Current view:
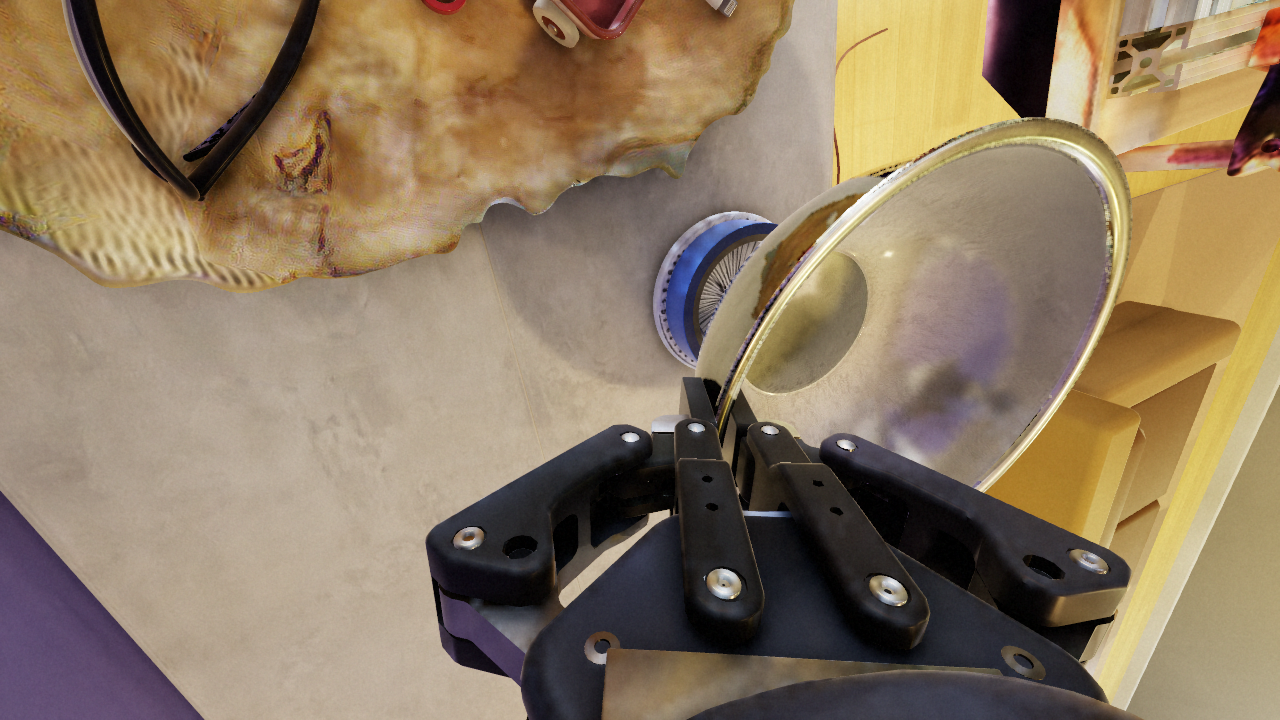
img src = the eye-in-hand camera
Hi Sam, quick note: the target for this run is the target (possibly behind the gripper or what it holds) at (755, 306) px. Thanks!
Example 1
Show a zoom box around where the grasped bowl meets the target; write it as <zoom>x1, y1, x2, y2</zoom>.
<zoom>680, 170, 1050, 540</zoom>
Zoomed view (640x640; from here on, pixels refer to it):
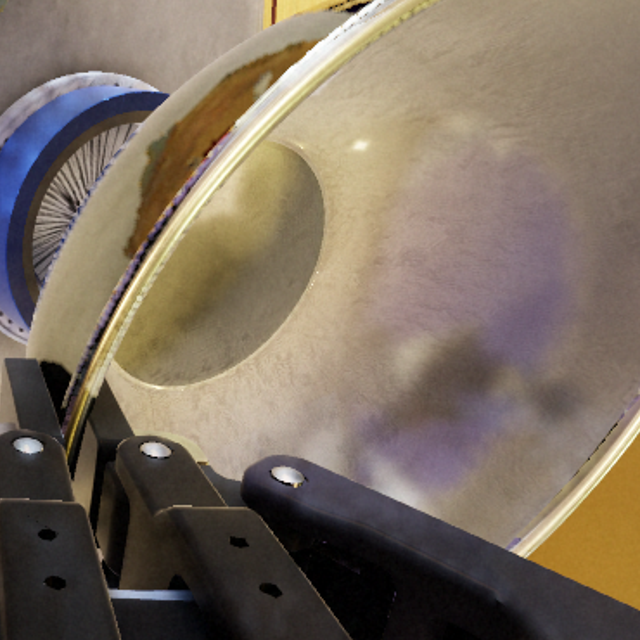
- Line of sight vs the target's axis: 38 degrees
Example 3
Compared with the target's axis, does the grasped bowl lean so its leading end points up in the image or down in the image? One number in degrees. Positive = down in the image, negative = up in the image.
-7
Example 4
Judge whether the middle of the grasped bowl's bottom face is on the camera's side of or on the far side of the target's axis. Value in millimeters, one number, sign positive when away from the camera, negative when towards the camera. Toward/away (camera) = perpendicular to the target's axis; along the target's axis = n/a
4.6
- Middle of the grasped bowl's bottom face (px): [213, 270]
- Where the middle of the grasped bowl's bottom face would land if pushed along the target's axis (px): [140, 240]
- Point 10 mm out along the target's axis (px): [147, 243]
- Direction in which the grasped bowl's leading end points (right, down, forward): [-0.36, -0.46, 0.81]
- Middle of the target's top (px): [130, 236]
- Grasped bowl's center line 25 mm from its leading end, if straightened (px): [275, 295]
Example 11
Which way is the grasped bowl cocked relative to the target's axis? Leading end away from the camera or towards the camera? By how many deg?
3 degrees towards
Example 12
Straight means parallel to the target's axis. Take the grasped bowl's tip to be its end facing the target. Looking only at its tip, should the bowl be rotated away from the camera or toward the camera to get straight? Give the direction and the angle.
Away from the camera, 3°
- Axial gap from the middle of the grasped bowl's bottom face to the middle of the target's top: 37.4 mm
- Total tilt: 8 degrees
